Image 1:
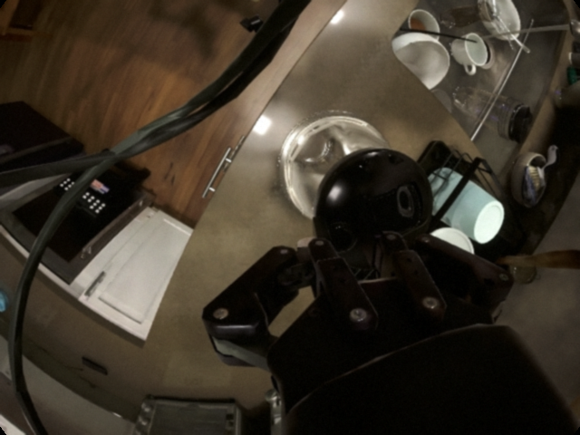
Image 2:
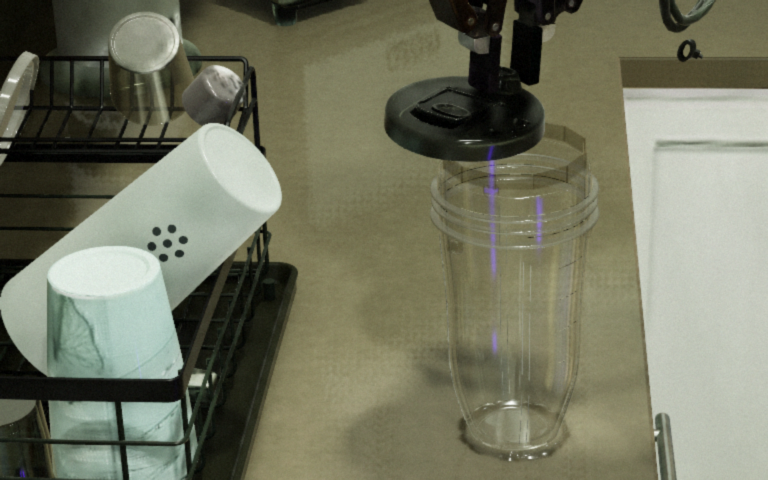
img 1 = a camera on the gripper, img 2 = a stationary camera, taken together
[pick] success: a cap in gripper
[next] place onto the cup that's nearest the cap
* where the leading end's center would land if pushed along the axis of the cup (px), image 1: [370, 204]
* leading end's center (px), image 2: [464, 126]
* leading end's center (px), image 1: [374, 209]

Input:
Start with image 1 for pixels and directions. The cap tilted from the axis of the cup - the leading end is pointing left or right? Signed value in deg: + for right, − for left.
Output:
+1

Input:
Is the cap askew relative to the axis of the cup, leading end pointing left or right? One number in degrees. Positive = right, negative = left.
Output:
+1

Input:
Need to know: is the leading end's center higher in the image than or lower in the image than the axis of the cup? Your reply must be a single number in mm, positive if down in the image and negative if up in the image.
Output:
+21.8
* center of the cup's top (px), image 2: [514, 145]
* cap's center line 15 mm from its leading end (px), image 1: [381, 215]

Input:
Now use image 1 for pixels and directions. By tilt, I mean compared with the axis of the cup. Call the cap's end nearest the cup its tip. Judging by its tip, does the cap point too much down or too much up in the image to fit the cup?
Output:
down
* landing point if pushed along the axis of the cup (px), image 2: [464, 141]
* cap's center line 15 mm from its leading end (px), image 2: [465, 104]
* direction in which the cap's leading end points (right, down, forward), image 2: [-0.01, 0.88, 0.48]
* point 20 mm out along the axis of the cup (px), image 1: [354, 186]
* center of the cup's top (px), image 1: [346, 178]

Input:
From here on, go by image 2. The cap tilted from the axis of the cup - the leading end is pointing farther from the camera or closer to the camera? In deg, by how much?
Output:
3 degrees farther

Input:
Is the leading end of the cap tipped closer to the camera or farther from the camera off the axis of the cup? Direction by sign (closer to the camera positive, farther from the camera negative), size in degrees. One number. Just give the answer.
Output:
-3
